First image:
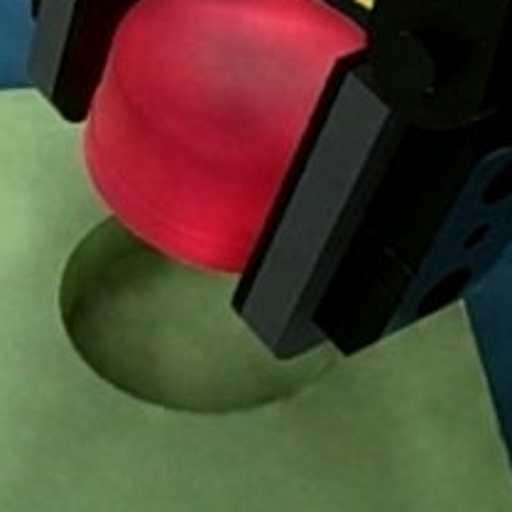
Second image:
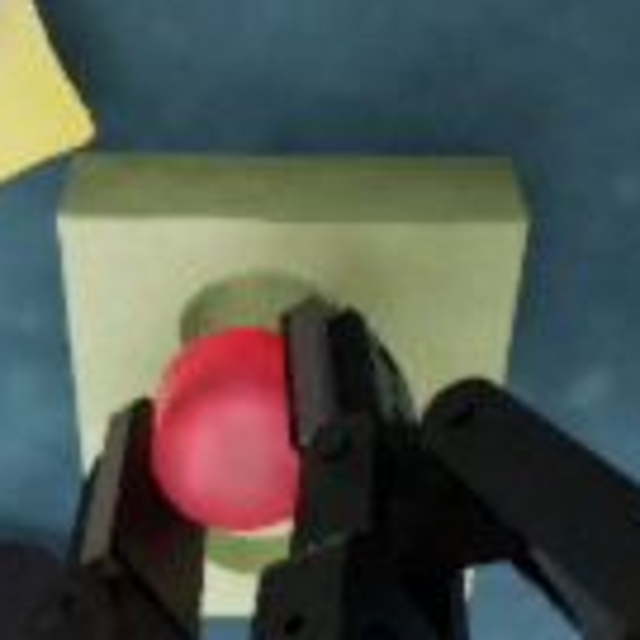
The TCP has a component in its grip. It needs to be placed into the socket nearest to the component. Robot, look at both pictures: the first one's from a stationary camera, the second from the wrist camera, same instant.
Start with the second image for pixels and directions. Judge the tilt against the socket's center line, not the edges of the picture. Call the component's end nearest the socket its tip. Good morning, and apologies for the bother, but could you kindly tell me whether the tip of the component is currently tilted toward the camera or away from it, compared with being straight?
Away
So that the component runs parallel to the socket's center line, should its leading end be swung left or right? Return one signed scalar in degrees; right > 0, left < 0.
1
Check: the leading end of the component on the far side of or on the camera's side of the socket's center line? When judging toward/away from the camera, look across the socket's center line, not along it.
camera's side
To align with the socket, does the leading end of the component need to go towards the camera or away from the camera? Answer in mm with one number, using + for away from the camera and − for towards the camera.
2.4
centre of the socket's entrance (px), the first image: (201, 295)
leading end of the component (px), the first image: (221, 165)
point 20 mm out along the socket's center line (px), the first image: (202, 172)
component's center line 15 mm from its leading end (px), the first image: (259, 65)
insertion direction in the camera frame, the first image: [0.13, 0.74, 0.67]
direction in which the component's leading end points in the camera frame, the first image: [-0.11, 0.72, 0.69]
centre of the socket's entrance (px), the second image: (261, 334)
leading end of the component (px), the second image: (243, 401)
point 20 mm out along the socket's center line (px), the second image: (260, 422)
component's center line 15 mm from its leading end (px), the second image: (242, 460)
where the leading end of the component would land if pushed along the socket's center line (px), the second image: (245, 324)
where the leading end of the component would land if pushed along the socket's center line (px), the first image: (219, 273)
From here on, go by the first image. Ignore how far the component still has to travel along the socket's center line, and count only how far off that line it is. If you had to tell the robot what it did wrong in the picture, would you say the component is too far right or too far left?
I'd say it's too far right.
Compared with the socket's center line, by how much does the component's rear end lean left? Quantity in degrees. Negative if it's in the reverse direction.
-14
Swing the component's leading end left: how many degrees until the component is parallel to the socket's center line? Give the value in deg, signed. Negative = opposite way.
-14
